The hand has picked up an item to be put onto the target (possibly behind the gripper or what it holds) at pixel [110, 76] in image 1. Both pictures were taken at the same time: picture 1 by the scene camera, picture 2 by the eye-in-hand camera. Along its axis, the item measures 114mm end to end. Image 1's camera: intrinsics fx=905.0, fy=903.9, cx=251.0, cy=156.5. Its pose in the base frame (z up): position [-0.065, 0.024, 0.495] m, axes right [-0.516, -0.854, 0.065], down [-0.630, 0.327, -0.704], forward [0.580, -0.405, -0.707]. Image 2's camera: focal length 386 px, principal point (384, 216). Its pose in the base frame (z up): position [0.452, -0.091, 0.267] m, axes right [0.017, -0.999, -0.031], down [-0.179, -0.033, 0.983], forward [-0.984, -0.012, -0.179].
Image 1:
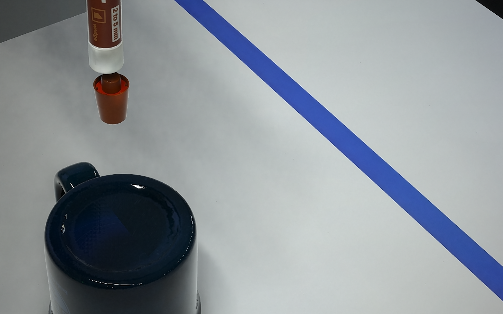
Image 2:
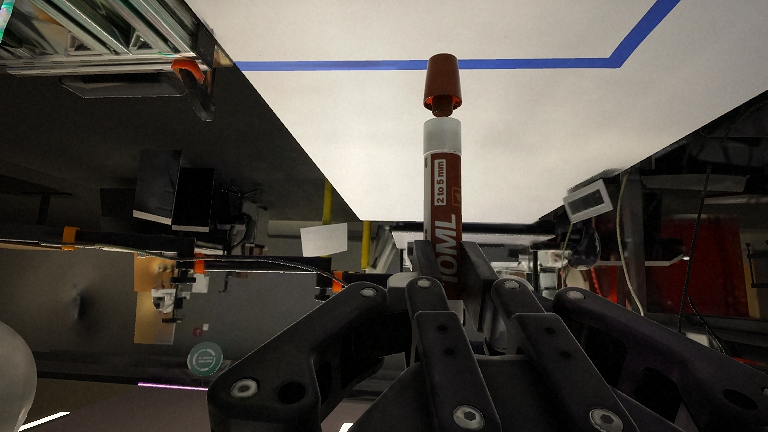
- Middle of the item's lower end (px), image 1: (106, 63)
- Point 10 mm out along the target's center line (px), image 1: (110, 61)
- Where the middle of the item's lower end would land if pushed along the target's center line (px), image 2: (442, 111)
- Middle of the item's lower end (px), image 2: (442, 124)

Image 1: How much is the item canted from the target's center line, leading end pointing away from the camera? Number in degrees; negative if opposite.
1
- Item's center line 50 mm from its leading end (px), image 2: (442, 228)

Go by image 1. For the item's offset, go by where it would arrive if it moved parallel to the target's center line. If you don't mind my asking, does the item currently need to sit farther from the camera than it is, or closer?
closer

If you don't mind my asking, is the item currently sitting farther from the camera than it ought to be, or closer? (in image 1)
farther
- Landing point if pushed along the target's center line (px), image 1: (107, 73)

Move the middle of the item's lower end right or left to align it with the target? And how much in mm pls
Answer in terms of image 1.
Right, 1.9 mm

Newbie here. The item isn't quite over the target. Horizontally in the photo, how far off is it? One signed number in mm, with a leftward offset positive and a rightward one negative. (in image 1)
+1.9 mm
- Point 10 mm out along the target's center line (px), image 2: (442, 133)
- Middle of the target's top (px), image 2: (442, 114)
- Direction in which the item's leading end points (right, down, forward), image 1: [-0.08, 0.70, 0.71]
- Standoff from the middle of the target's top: 6.8 mm

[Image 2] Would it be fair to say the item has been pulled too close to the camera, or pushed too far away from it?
pulled

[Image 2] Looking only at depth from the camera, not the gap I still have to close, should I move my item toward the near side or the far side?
Toward the far side.
